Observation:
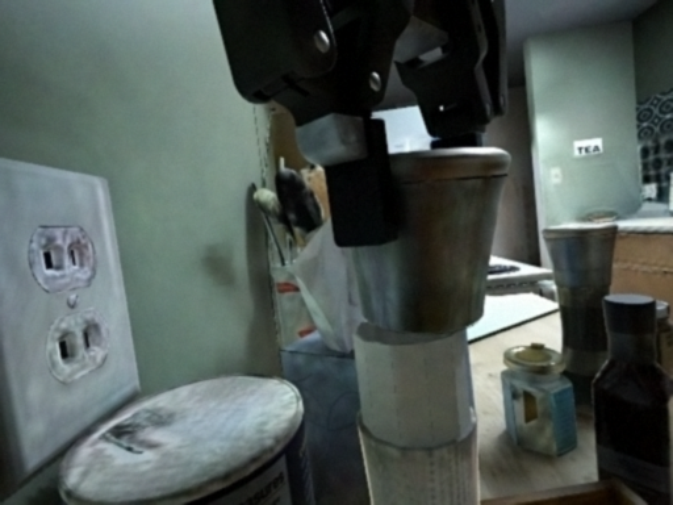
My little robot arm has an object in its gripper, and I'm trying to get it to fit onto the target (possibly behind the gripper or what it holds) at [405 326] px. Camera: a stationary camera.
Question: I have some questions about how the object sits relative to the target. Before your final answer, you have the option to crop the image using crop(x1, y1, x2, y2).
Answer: crop(250, 80, 560, 390)
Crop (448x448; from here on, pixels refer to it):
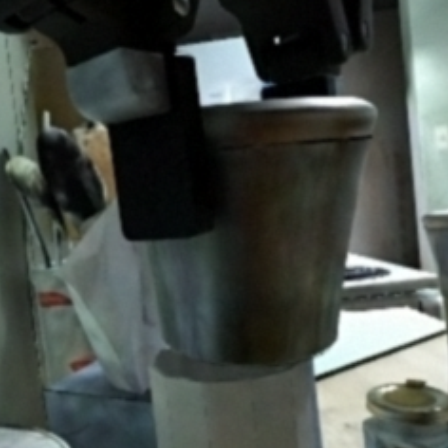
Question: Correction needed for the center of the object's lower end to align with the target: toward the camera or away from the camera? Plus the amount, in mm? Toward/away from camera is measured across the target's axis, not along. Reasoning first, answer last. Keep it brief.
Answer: Leading end at [245, 331], target at [224, 354]
Gap along the axis ≈ 4.6 mm
Pushed straight on, it lands at [247, 347]
Its miss has a component of 6.0 px away from the camera
Scale that way ≈ 1.05 px/mm
Offset = 6.0 / 1.05 = 5.7 mm
=> Toward, 5.7 mm
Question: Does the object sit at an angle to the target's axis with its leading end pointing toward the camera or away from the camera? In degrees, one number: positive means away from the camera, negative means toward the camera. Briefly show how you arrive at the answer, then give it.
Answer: If it were straight, the object would be seen about 75° from end-on
It's seen about 69° from end-on
Its tail end leans 75 - 69 = 6° toward the camera, so its leading end points away from the camera
=> 6
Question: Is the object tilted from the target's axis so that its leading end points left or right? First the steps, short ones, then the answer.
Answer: Leading end at [245, 331]
50 mm back along its center line: [240, 153]
If it were straight, that would be at [227, 155]
The difference has a component of 12.2 px right
At about 3.78 px/mm, that's 12.2 / 3.78 = 3.2 mm
Its tail end leans asin(3.2 / 50) = 4° that way, so its leading end points left
=> Left
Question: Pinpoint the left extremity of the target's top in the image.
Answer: [148, 359]
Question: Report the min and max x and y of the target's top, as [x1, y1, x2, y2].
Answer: [149, 334, 306, 382]
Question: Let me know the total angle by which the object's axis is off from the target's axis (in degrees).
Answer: 7 degrees
